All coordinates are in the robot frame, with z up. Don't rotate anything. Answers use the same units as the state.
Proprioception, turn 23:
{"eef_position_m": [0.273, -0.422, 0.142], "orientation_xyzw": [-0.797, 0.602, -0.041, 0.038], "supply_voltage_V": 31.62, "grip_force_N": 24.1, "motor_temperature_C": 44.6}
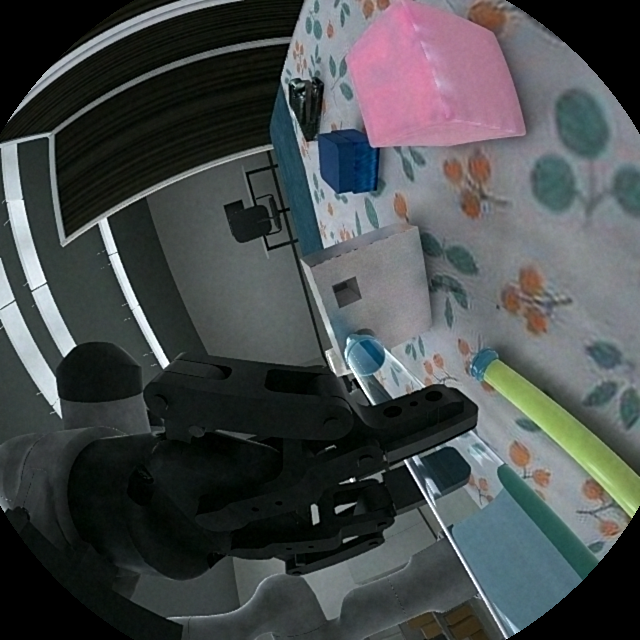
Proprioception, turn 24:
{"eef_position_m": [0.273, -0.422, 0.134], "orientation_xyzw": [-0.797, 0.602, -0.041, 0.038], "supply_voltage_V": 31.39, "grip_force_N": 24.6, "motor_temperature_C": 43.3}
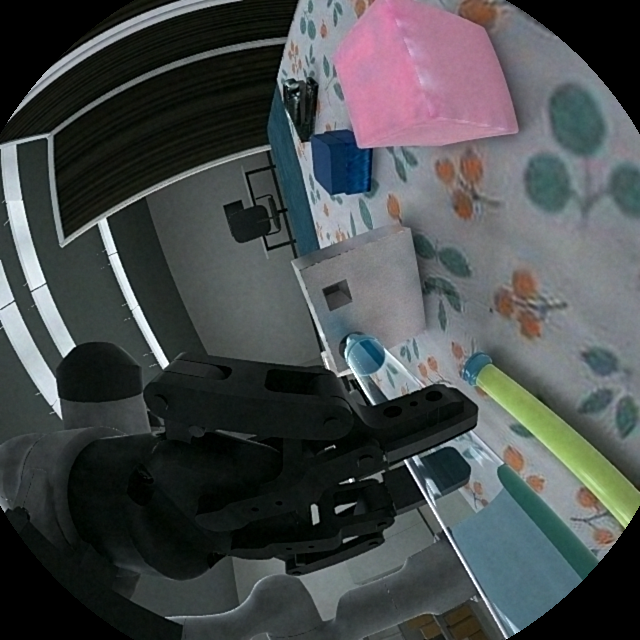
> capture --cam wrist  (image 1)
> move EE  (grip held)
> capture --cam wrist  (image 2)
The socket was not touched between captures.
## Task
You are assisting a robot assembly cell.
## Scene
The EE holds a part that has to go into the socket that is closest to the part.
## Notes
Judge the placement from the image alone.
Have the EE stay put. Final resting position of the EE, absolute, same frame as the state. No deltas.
[0.273, -0.422, 0.134]
